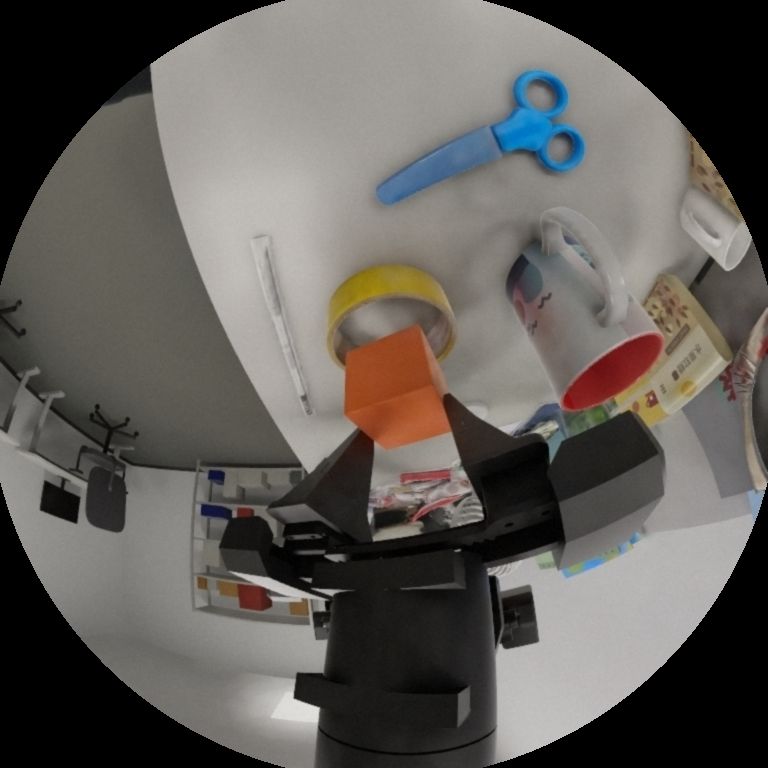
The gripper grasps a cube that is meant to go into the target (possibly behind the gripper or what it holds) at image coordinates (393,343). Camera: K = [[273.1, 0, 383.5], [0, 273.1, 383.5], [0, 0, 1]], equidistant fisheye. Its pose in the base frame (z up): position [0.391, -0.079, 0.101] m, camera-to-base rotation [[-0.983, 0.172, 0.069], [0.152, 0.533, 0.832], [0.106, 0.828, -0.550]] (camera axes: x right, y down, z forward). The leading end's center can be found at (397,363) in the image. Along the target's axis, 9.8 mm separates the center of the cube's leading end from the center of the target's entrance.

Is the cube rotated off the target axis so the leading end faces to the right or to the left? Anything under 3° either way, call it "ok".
ok
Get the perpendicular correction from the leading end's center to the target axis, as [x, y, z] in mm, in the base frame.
[0.2, -9.5, 0.0]
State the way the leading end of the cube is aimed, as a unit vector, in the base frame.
[-0.02, 0.10, -0.99]
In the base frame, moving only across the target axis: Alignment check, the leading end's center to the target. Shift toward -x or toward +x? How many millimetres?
0 mm
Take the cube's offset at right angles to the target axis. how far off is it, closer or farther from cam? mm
farther, 10 mm
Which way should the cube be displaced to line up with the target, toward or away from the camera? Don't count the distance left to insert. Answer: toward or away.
toward
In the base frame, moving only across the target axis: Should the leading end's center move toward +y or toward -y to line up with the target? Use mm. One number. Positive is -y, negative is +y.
+10
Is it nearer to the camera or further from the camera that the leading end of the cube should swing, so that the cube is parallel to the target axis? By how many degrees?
6° nearer
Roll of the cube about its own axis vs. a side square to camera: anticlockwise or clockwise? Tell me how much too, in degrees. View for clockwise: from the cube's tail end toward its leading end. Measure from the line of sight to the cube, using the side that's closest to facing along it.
18° anticlockwise
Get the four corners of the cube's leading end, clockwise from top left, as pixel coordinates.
(345,352), (418,322), (443,373), (381,394)
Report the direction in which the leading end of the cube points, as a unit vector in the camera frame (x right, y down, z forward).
[-0.07, -0.77, 0.63]
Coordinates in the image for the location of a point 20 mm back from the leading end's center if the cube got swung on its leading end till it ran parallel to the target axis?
(401,388)
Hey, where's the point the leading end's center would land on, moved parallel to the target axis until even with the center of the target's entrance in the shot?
(395,352)
